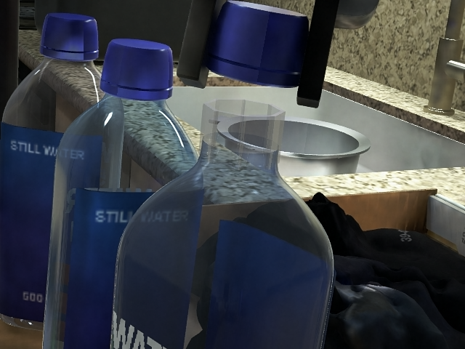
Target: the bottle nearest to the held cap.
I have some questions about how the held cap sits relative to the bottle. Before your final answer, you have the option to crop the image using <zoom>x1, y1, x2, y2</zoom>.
<zoom>170, 0, 350, 180</zoom>
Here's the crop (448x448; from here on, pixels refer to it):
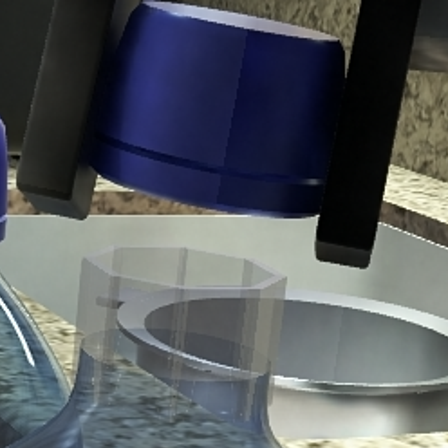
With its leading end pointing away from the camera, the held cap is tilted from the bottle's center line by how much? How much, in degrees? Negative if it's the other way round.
-1
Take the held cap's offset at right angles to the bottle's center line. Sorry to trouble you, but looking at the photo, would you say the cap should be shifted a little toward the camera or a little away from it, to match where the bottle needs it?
toward
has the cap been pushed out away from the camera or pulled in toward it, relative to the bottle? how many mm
pushed out away from the camera, 2.3 mm
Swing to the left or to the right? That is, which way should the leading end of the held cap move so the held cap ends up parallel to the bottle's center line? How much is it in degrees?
5 degrees right
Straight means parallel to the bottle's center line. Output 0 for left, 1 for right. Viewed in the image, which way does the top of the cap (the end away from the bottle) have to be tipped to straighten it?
0
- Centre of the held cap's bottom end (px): [207, 190]
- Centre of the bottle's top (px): [184, 266]
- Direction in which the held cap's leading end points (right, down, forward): [-0.18, 0.94, 0.28]
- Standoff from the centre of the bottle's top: 9.6 mm
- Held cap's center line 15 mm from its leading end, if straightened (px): [220, 71]
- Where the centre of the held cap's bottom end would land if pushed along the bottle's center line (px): [200, 263]
